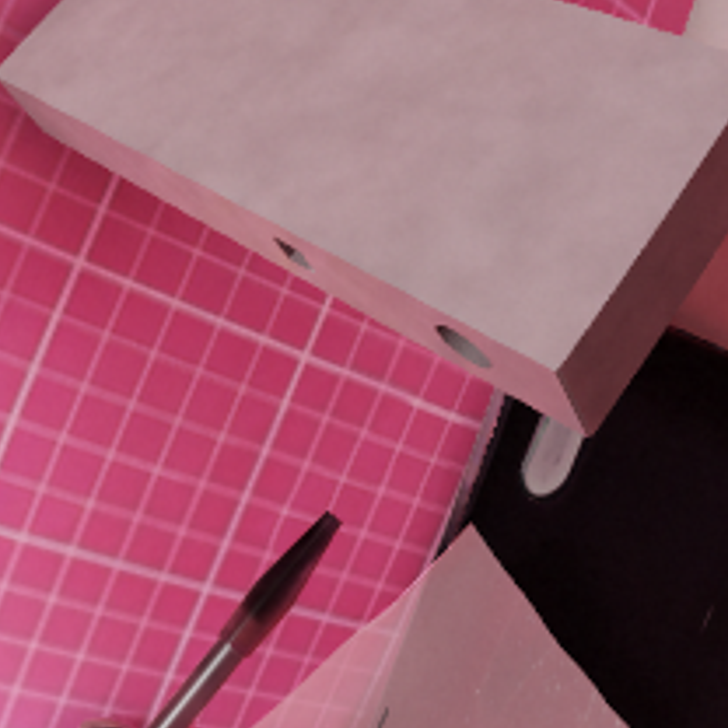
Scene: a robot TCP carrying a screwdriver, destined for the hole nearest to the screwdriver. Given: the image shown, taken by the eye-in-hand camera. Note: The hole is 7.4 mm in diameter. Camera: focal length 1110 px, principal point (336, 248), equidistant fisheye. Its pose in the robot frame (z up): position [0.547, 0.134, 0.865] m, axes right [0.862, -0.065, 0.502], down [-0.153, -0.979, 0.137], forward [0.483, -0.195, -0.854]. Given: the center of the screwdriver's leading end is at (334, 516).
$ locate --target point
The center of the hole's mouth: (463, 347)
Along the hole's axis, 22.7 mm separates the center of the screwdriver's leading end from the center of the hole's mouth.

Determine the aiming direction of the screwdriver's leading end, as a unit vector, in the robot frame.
[0.75, 0.66, 0.00]
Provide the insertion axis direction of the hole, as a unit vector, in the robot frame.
[0.76, 0.65, 0.00]
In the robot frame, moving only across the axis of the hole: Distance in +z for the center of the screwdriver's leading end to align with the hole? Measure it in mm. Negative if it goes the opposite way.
-2
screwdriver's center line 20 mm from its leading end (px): (213, 671)
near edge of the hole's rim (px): (468, 340)
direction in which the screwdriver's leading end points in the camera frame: [0.60, -0.76, 0.23]
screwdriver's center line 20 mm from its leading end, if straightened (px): (211, 670)
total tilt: 1 degree
